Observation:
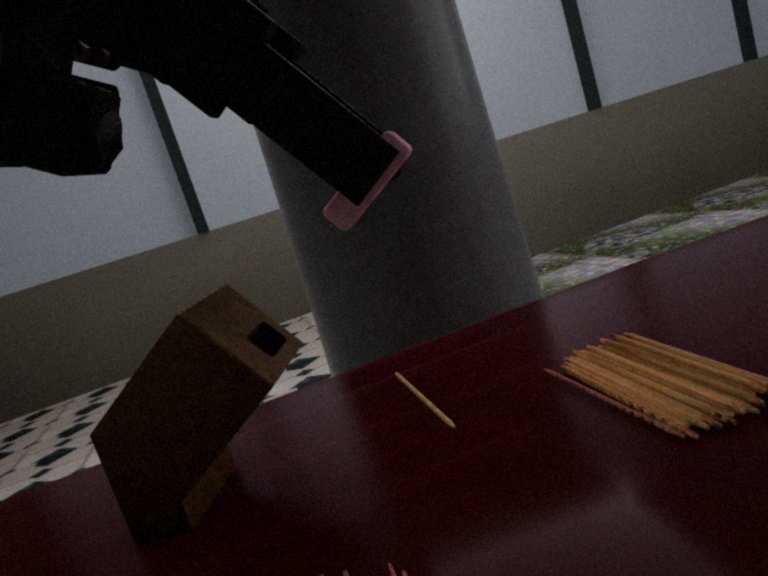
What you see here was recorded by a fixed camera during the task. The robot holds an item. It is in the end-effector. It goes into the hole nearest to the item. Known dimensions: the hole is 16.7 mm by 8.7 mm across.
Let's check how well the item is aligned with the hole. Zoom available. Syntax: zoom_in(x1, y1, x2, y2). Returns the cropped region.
zoom_in(140, 60, 500, 420)
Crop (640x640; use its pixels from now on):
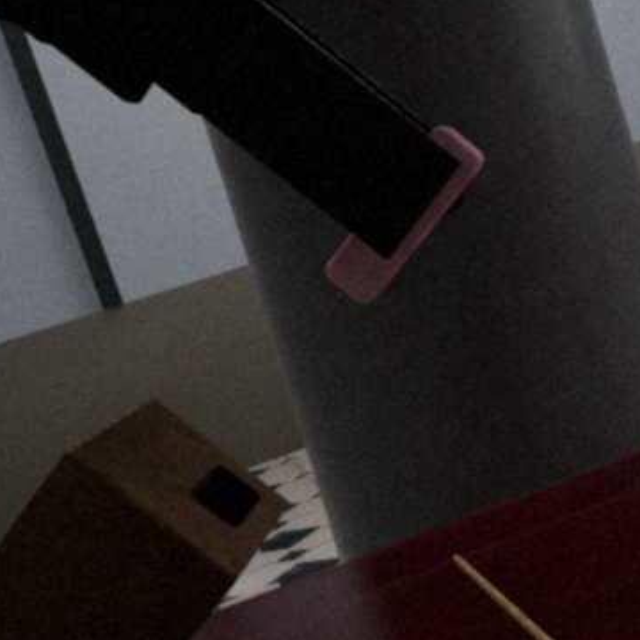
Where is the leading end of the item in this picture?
[349, 285]
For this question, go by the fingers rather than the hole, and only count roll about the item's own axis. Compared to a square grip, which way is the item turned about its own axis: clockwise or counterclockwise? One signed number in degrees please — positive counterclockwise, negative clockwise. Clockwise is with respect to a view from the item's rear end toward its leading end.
2
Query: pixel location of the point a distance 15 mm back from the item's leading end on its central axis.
[415, 202]
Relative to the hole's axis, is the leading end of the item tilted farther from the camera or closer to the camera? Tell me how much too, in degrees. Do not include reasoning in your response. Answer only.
0°
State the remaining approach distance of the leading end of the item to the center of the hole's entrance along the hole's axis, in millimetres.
36.6 mm
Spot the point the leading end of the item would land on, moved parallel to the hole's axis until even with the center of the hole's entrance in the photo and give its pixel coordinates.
[204, 475]
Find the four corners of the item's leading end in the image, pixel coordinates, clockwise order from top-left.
[318, 273], [336, 261], [377, 295], [364, 311]
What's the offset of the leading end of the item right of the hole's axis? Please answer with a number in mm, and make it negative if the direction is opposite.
-4.4
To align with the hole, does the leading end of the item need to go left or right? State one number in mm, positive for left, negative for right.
-4.4
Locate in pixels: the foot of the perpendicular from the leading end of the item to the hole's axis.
[373, 304]
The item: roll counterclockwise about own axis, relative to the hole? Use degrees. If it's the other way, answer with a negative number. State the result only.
1
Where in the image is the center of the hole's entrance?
[227, 495]
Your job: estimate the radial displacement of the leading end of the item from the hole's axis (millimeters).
4.5
